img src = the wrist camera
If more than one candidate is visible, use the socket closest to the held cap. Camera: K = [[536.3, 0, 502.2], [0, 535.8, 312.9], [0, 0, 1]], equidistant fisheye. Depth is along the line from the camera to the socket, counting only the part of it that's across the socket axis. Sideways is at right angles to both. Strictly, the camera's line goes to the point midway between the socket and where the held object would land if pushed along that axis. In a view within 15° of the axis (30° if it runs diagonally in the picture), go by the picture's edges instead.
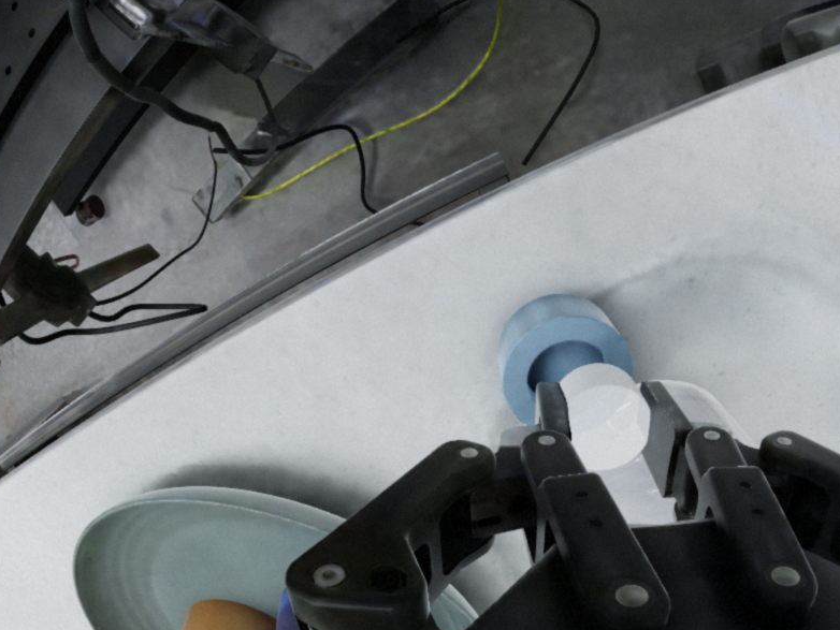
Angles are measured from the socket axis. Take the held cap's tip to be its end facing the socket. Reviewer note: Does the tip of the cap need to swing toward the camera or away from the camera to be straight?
The tip needs to swing 5.4° toward the camera.
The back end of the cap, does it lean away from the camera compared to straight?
No
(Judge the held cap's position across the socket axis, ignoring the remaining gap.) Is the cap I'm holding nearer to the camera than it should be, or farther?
It's farther than it should be.
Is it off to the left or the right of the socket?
right
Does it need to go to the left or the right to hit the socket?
left
